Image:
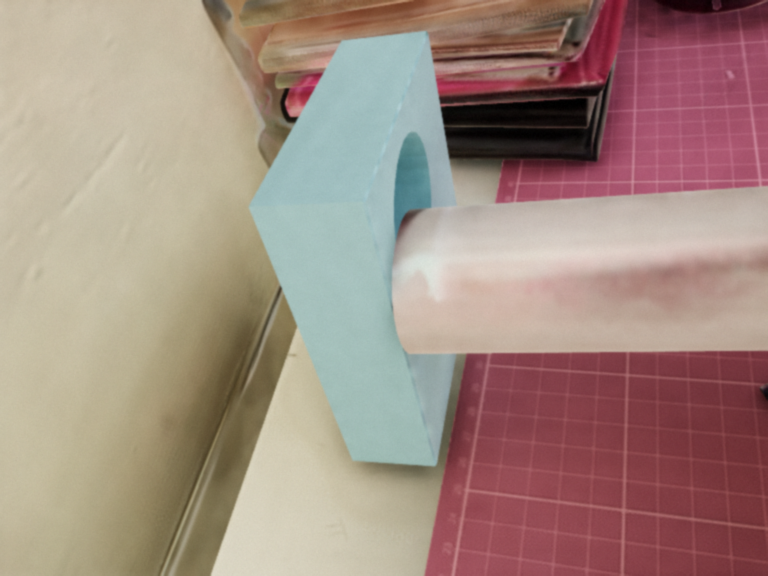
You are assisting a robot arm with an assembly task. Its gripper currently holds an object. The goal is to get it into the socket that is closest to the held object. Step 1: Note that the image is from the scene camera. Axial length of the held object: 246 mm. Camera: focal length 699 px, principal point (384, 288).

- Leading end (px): (413, 280)
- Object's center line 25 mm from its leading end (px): (500, 277)
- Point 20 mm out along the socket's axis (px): (482, 205)
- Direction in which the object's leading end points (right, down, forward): [-0.95, 0.03, 0.32]
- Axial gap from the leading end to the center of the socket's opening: 1.0 mm
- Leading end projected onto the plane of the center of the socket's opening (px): (410, 280)
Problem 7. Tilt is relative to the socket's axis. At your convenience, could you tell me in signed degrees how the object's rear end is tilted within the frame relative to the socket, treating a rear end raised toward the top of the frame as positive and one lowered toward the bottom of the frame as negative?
+2°
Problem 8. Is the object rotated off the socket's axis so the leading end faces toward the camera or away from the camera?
Away
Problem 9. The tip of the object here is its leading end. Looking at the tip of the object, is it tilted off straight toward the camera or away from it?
Away
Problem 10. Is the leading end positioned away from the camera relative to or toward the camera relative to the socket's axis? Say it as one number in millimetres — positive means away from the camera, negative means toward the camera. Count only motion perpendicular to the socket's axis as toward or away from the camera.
-7.1
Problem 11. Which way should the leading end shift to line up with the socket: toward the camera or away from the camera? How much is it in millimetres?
Away, 7.1 mm
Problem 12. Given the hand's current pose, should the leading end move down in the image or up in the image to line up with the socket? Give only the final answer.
Up
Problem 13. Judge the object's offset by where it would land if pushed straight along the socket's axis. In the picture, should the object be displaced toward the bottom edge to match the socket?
No
